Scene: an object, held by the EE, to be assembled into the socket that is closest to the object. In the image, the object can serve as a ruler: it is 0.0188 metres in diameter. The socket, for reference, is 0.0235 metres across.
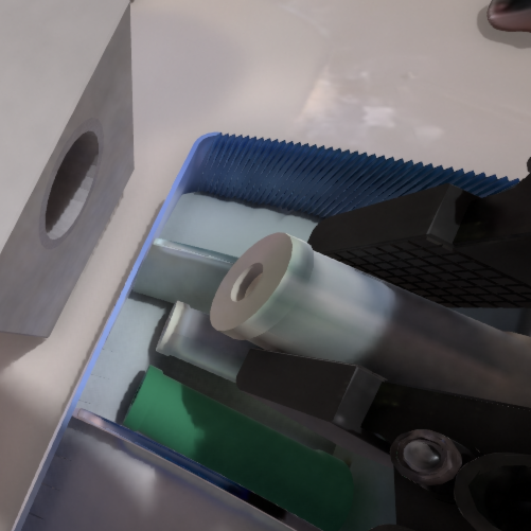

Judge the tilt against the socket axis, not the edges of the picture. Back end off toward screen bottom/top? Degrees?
Toward screen bottom, 6°

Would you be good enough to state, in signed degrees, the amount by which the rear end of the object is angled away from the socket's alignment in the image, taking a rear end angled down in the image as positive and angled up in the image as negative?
+6°

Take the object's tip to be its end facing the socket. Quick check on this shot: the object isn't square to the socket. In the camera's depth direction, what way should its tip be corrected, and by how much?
Away from the camera, 13°

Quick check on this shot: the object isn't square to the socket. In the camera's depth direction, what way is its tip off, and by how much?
Toward the camera, 13°

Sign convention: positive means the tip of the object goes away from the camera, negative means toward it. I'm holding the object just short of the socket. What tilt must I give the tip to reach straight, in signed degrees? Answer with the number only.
13

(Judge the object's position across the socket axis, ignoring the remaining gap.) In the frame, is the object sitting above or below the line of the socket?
Below

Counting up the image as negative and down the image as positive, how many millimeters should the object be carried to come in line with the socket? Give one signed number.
-5.9 mm

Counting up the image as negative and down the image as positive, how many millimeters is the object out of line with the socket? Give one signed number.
+5.9 mm
